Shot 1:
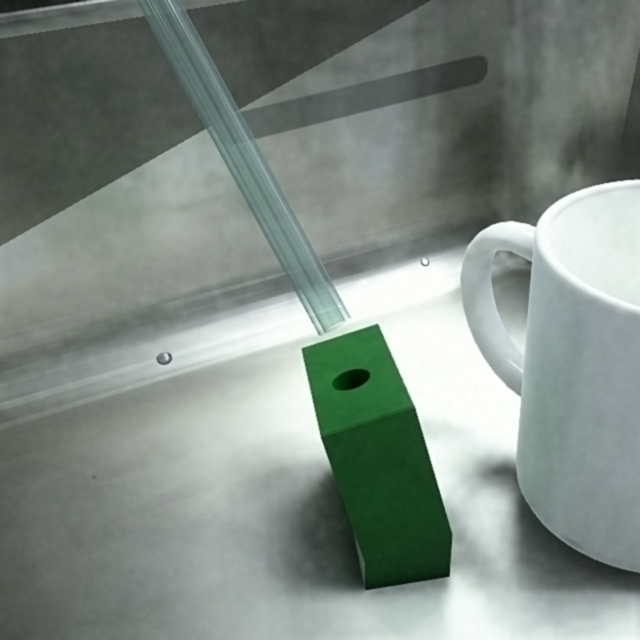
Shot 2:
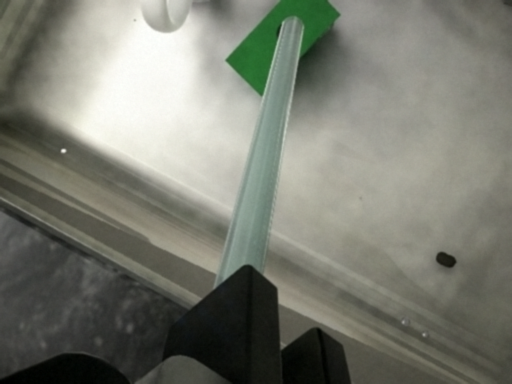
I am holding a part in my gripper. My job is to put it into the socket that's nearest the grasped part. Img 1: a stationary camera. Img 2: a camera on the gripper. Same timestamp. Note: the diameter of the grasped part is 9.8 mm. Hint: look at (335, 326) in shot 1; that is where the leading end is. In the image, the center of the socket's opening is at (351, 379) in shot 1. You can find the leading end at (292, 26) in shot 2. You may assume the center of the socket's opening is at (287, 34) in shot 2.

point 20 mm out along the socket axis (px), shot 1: (331, 318)
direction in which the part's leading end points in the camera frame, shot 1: [0.47, 0.87, 0.12]
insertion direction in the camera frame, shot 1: [0.29, 0.87, 0.40]
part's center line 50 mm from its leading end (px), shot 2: (284, 67)
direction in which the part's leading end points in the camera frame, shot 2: [0.12, -0.54, 0.83]
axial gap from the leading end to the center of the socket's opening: 18.8 mm
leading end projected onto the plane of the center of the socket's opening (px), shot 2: (292, 27)
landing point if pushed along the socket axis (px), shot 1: (354, 385)
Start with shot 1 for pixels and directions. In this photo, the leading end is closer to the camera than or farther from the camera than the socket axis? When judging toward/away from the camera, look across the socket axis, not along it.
closer
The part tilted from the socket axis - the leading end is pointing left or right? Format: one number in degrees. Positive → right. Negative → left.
10
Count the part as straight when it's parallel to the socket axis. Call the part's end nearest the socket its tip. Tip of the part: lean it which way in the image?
Left
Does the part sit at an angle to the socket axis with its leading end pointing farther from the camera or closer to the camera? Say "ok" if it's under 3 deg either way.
closer
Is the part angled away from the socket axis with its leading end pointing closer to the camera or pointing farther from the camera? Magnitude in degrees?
closer, 16 deg
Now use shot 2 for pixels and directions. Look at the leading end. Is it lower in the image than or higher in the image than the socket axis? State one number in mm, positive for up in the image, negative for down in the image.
2.9
